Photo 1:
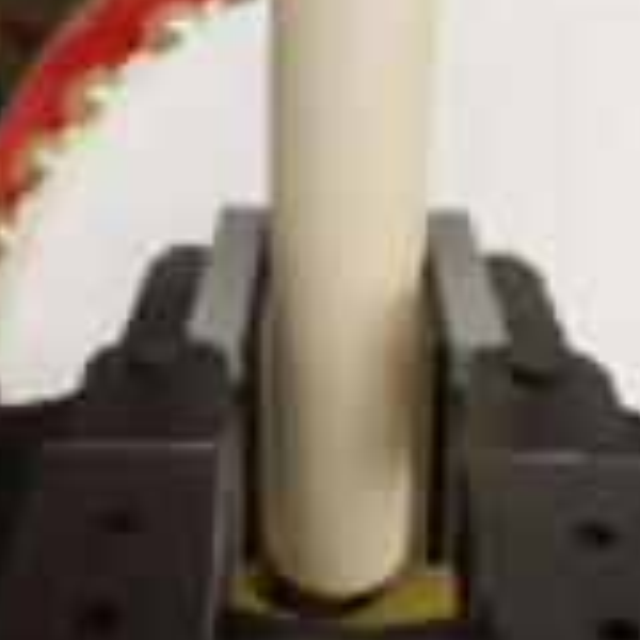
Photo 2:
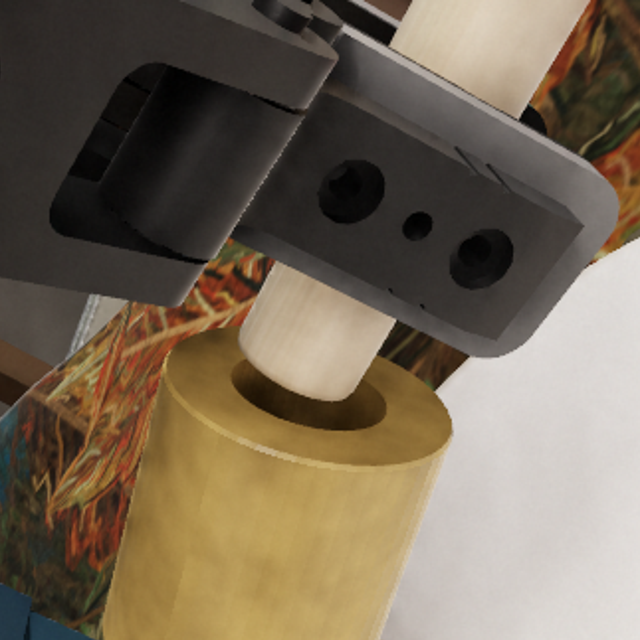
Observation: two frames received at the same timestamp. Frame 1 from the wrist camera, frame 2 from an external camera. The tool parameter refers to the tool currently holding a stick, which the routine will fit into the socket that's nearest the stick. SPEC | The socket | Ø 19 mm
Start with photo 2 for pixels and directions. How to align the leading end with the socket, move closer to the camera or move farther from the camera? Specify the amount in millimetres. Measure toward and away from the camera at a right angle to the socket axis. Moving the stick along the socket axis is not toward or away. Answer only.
Farther, 3.1 mm
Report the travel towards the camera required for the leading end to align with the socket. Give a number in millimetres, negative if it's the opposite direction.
-3.1
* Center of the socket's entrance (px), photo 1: [319, 545]
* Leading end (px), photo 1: [336, 553]
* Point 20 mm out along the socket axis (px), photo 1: [318, 424]
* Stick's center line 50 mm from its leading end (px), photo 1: [349, 136]
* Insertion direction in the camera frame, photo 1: [0.01, 0.83, 0.56]
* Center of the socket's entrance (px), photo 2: [308, 391]
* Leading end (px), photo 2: [291, 369]
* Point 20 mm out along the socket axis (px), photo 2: [355, 233]
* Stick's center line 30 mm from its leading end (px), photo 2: [424, 134]
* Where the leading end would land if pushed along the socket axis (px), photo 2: [283, 396]
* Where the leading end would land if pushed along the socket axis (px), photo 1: [336, 573]
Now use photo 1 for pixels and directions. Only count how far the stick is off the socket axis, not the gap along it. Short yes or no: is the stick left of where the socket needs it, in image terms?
No
